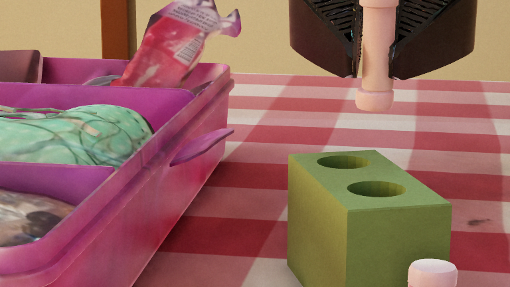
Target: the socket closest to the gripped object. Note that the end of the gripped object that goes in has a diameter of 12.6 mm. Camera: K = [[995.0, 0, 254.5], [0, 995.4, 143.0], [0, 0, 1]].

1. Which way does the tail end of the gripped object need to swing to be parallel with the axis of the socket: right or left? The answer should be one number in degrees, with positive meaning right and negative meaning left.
0
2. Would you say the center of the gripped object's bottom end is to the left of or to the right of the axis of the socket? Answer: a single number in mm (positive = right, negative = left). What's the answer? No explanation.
9.6
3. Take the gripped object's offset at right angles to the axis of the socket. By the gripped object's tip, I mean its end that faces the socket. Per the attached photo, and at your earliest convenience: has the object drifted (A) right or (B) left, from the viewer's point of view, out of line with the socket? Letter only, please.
A
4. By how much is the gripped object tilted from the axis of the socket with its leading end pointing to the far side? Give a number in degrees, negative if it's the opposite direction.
3
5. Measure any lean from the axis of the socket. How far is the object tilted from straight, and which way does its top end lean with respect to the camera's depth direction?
3 degrees, top end toward the camera
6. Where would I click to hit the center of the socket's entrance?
(343, 162)
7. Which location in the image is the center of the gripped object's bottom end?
(374, 107)
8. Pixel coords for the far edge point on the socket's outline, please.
(344, 155)
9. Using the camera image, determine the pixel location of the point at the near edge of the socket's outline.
(343, 169)
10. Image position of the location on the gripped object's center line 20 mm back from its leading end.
(376, 47)
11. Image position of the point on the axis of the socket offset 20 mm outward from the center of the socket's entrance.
(345, 103)
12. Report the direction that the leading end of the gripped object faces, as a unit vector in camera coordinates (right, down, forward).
[0.00, 0.96, 0.29]
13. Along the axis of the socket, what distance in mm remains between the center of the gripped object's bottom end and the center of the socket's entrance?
19.0 mm
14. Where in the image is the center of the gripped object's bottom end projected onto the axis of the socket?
(345, 106)
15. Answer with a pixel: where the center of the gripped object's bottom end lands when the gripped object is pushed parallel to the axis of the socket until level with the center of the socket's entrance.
(372, 162)
